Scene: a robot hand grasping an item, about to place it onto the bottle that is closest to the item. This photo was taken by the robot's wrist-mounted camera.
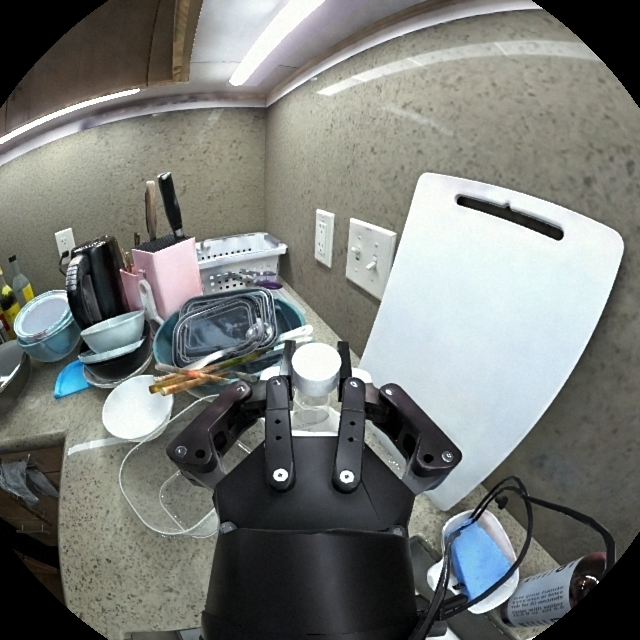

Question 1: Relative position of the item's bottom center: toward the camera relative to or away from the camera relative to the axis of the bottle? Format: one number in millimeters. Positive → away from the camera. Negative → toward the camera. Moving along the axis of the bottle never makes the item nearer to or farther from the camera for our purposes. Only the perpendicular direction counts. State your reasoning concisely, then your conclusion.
Bottom at (316, 376), bottle at (312, 396)
Gap along the axis ≈ 10.9 mm
Pushed straight on, it lands at (315, 388)
Its miss has a component of 8.4 px away from the camera
Scale that way ≈ 1.1 px/mm
Offset = 8.4 / 1.1 = 7.6 mm
Answer: +7.6
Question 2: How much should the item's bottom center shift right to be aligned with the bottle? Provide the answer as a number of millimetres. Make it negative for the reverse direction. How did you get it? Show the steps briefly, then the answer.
Bottom at (316, 376), bottle at (312, 396)
Gap along the axis ≈ 10.9 mm
Pushed straight on, it lands at (315, 388)
Its miss has a component of 2.8 px right
Scale that way ≈ 1.51 px/mm
Offset = 2.8 / 1.51 = 1.9 mm
Answer: -1.9
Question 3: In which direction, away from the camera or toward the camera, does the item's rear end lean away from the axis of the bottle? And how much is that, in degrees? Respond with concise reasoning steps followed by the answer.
Bottom at (316, 376)
10 mm back along its center line: (316, 367)
If it were straight, that would be at (316, 365)
The difference has a component of 1.9 px toward the camera
At about 1.08 px/mm, that's 1.9 / 1.08 = 1.8 mm
Its rear end leans asin(1.8 / 10) = 10° that way, so its bottom points away from the camera
Answer: 10° toward
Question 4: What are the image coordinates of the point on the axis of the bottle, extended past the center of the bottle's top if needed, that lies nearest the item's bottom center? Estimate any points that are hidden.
(312, 385)
